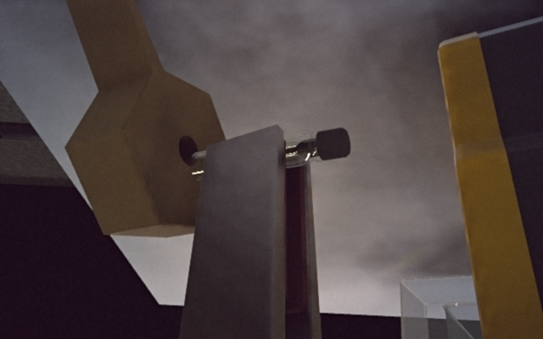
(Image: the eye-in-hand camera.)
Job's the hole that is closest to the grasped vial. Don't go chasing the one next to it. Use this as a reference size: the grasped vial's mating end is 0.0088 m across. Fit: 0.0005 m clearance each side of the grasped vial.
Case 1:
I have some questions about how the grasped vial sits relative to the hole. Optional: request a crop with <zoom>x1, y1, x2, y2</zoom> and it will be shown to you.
<zoom>130, 100, 240, 210</zoom>
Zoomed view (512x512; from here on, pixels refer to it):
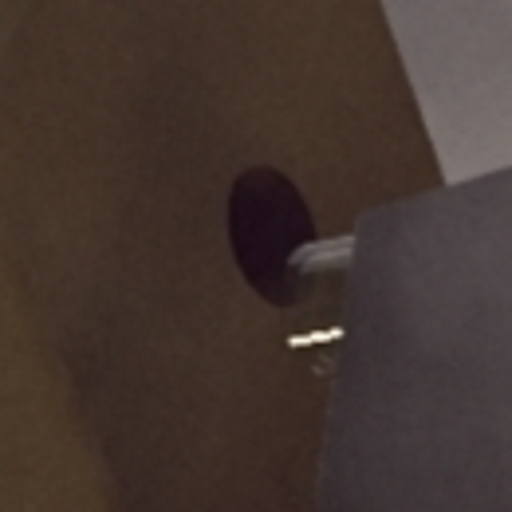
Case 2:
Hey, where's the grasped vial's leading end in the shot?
x=315, y=311
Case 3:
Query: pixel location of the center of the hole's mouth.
x=274, y=236
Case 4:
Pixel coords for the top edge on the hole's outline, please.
x=256, y=164
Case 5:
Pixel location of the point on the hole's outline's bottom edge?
x=292, y=307
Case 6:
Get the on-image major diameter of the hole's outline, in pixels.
148
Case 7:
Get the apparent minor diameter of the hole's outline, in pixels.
86
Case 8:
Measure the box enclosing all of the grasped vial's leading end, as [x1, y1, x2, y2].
[272, 245, 355, 377]
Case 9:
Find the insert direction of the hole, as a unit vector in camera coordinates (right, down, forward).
[-0.88, 0.19, 0.44]
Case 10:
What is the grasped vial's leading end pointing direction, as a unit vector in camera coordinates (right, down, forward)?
[-0.88, 0.13, 0.46]
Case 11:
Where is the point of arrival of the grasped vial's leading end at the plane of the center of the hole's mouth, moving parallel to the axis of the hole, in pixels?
x=289, y=317
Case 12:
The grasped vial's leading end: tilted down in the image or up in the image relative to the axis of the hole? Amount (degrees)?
2.9° up
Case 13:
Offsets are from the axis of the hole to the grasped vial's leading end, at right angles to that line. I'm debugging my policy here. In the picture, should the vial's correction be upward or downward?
Upward
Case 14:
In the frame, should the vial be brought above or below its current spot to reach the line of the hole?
Above
